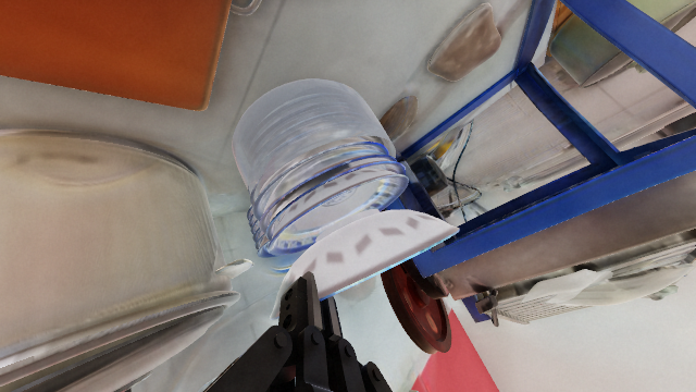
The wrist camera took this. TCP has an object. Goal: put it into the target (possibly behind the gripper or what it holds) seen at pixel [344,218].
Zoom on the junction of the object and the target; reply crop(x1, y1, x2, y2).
crop(190, 0, 580, 390)
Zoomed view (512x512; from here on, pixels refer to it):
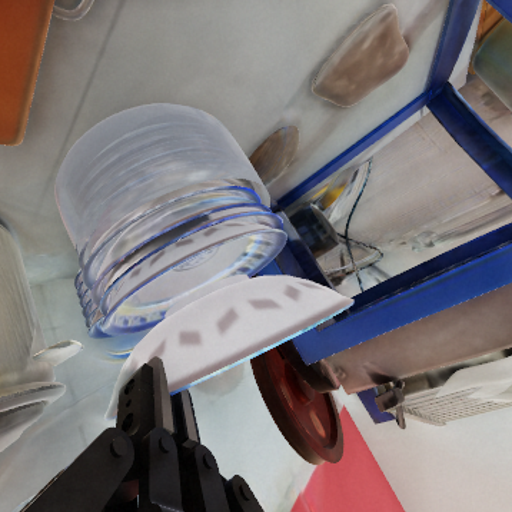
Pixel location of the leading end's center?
[207, 297]
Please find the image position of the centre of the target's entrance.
[202, 287]
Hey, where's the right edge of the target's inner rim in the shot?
[282, 246]
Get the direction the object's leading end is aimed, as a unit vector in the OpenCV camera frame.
[-0.42, -0.85, 0.32]
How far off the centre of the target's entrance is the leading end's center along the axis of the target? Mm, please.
16.0 mm
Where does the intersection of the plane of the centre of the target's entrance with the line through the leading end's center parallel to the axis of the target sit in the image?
[198, 279]
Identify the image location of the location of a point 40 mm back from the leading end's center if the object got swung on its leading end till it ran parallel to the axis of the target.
[231, 345]
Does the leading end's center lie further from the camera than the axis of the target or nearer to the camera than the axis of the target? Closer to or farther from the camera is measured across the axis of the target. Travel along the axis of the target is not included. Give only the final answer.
nearer
